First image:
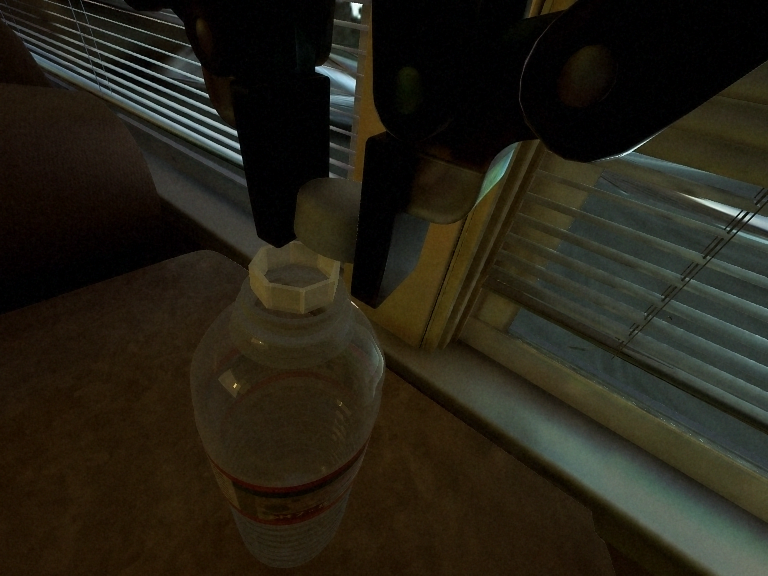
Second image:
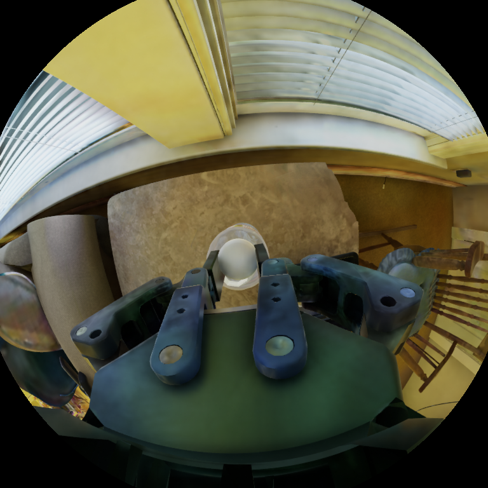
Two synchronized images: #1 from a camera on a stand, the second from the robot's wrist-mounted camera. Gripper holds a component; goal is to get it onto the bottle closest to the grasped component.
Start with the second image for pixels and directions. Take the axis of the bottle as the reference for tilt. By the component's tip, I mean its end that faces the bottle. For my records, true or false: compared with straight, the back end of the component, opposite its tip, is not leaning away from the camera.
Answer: True

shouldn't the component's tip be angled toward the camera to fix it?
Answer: yes

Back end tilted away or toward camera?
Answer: toward

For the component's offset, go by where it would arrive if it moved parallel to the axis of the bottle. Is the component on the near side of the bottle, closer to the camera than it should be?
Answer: Yes

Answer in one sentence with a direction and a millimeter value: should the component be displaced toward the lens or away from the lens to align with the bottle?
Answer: It should be displaced 14 mm away from the lens.

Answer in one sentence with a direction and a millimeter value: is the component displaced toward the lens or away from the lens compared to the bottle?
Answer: It is displaced 14 mm toward the lens.
